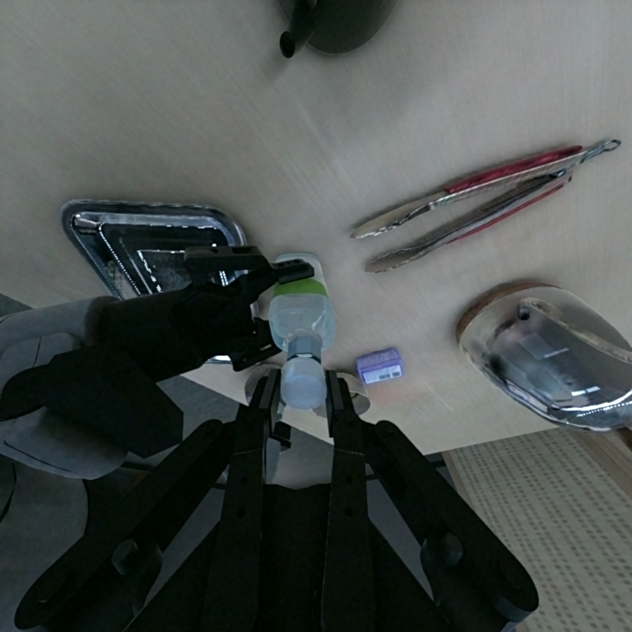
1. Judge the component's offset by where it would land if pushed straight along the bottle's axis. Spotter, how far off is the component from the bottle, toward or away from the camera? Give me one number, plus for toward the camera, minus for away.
-5 mm
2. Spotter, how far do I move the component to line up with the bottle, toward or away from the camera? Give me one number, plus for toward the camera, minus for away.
+5 mm
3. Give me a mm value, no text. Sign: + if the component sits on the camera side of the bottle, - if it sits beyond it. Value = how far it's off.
-5
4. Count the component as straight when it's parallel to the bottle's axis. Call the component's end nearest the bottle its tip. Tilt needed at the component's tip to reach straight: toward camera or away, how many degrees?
Toward, 15°
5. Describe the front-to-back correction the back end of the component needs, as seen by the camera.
Leaning away from the camera
